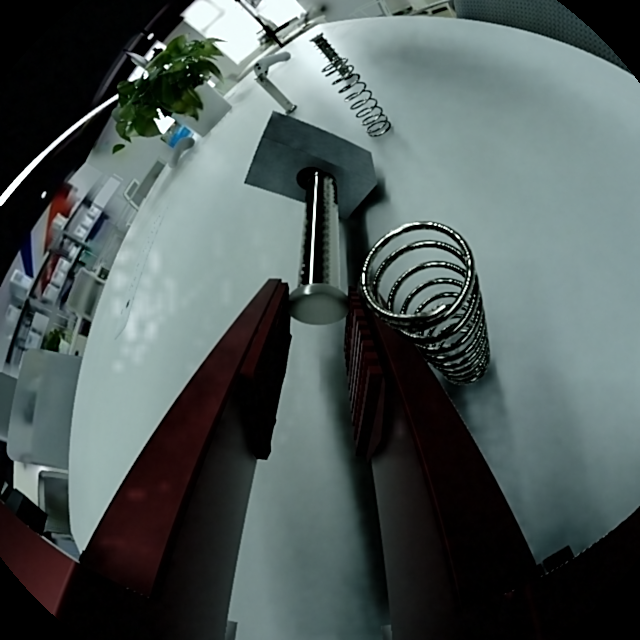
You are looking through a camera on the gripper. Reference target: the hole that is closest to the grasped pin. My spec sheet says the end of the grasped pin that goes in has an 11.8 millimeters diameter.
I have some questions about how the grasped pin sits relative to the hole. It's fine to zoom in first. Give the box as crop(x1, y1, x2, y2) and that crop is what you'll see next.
crop(240, 160, 380, 300)
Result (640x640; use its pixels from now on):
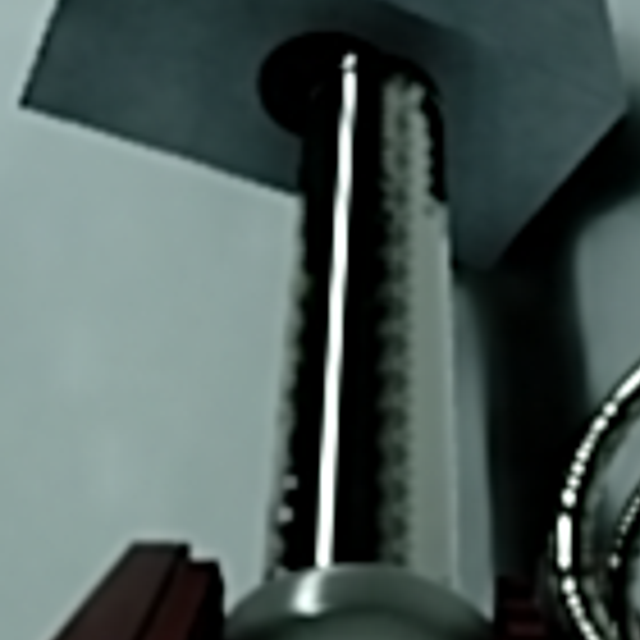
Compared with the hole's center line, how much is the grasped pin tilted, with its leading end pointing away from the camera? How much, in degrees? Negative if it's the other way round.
5
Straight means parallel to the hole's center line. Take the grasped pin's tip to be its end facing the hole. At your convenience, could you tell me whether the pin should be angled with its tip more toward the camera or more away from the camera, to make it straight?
Toward
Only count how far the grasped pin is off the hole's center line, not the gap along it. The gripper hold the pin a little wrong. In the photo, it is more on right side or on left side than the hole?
Right side
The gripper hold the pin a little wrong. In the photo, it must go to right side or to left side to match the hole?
Left side
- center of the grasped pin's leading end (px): (374, 106)
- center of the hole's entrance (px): (327, 88)
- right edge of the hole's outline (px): (397, 93)
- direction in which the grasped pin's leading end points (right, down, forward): [0.02, -0.88, 0.48]
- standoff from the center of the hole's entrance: 2.5 mm
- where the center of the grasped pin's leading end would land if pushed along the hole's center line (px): (374, 90)
